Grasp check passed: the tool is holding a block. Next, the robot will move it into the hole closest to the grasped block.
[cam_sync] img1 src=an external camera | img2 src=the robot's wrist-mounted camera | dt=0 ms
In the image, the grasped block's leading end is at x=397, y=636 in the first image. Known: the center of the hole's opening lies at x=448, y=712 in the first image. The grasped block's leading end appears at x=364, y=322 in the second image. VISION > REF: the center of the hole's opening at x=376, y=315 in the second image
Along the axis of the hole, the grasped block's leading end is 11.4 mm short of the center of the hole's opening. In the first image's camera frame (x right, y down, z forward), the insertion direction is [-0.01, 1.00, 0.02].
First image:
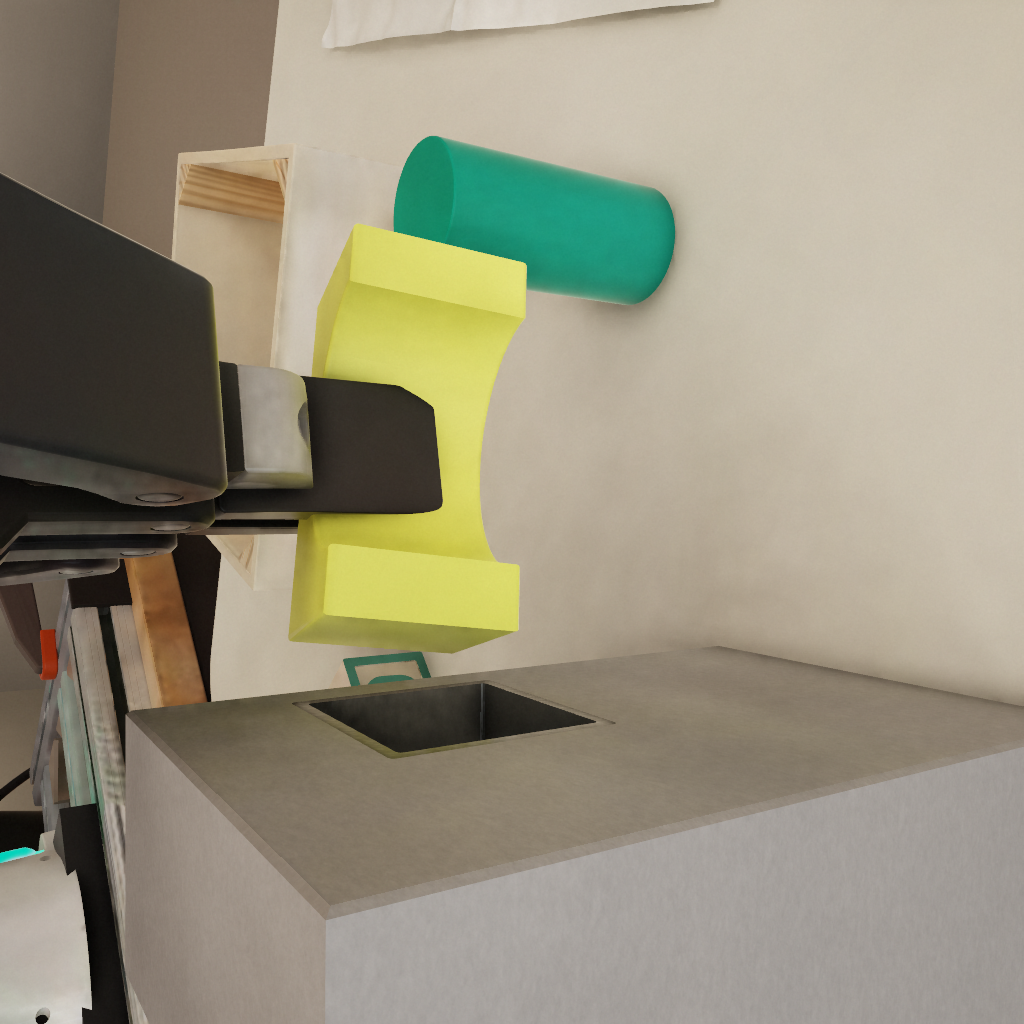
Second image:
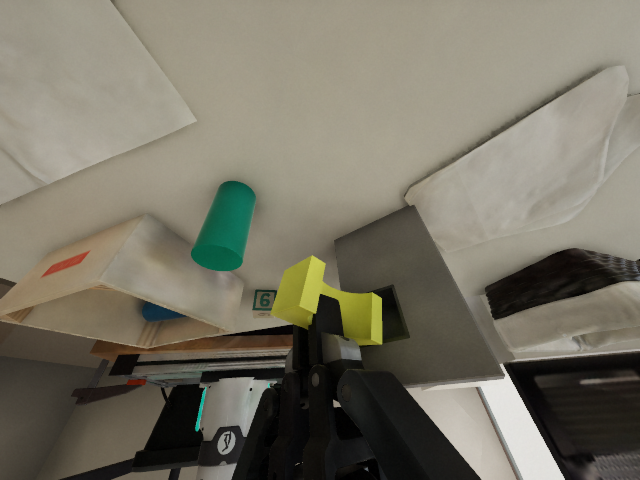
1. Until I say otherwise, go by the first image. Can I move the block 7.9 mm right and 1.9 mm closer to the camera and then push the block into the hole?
No. Swing the block's rear end 2 degrees left and 17 degrees closer to the camera, pivoting on its leading end. Turn it 11 degrees counterclockwise, as seen from its rear end. Then make that move, and push it straight in.
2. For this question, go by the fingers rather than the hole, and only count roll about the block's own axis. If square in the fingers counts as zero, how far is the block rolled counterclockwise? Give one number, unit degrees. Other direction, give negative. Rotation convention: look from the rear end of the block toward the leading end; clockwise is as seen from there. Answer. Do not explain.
-11
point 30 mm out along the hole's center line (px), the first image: x=449, y=516
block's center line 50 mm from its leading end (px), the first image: x=414, y=340
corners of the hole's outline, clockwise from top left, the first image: x=307, y=703, x=484, y=683, x=598, y=722, x=398, y=753
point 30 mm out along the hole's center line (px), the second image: x=357, y=303
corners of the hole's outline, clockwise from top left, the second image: x=352, y=299, x=391, y=287, x=406, y=335, x=359, y=344
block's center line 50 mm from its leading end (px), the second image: x=305, y=292
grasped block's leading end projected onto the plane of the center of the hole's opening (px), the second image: x=371, y=325
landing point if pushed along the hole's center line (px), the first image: x=396, y=710
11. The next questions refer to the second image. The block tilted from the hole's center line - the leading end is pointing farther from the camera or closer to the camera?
closer
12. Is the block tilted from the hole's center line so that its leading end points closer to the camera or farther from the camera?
closer
